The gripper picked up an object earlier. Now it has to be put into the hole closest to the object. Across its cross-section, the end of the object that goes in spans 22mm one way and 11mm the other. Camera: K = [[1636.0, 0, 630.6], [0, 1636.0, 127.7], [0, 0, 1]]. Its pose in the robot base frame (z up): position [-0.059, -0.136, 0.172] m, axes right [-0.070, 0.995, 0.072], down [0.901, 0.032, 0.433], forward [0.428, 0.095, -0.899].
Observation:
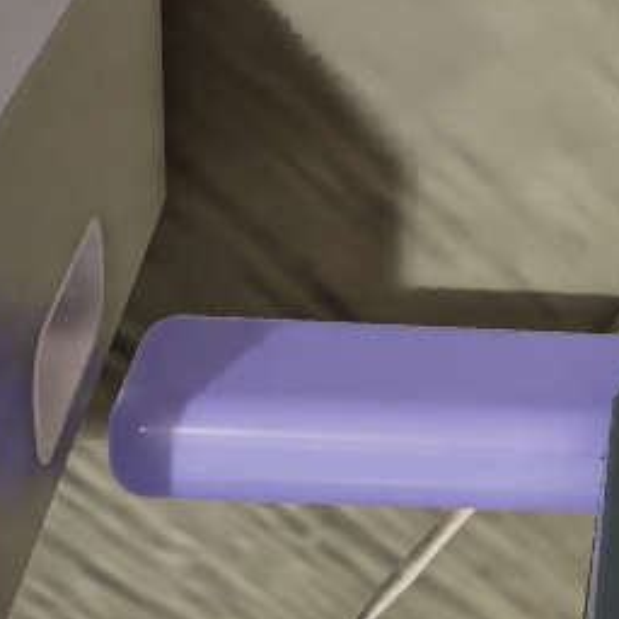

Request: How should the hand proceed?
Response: Turn the object 7° counterclockwise, as seen from its rear end. Move the object 6 mm up in the image and 13 mm toward the camera. Then slide it straight in.

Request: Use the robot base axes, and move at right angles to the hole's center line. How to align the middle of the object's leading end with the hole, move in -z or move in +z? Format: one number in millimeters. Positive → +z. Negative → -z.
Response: 7

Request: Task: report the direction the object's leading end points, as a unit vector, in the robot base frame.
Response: [-0.03, -1.00, 0.00]

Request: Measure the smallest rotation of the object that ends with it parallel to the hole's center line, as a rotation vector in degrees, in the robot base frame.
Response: [0, 0, 0]

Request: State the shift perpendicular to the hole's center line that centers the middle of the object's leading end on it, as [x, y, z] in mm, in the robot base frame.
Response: [-12.2, 0.4, 7.4]
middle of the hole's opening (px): (71,335)
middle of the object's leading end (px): (124,401)
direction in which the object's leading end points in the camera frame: [-0.99, -0.06, -0.11]
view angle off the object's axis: 80°

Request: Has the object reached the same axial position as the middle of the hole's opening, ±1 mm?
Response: no
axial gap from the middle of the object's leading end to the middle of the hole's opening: 3 mm
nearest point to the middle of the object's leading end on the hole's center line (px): (102,336)
